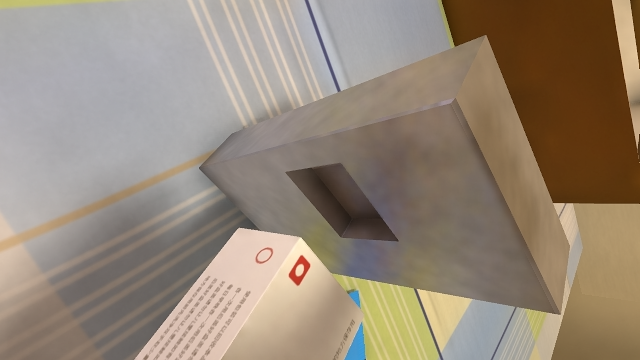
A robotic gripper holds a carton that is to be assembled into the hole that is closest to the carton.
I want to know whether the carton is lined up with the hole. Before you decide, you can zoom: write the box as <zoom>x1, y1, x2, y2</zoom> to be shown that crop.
<zoom>160, 40, 480, 360</zoom>
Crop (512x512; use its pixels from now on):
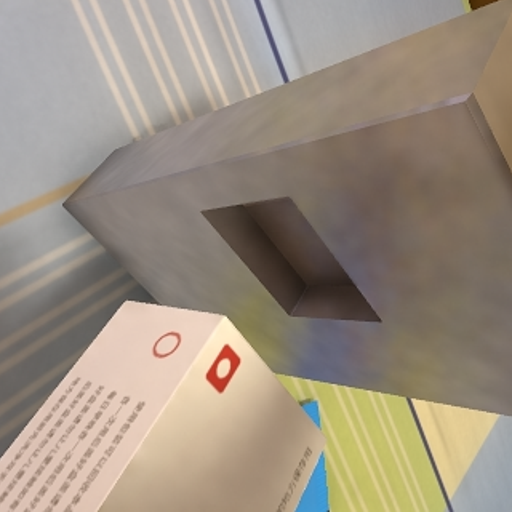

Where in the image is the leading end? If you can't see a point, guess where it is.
[227, 368]

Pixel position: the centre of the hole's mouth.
[289, 265]

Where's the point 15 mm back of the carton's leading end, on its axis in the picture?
[180, 443]

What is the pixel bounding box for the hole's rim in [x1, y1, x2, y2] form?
[199, 196, 383, 322]

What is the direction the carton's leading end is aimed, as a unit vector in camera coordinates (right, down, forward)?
[0.49, -0.70, 0.52]

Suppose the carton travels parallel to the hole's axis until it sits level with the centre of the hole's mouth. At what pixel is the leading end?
[296, 255]

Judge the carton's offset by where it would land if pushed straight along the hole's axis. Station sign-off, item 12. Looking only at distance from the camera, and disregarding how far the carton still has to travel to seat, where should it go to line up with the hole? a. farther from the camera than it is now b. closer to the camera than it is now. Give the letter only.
a

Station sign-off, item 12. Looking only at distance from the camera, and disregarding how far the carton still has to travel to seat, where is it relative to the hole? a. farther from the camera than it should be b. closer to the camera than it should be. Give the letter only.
b

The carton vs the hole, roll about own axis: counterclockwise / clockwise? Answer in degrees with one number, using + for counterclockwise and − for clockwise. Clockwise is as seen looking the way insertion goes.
-6
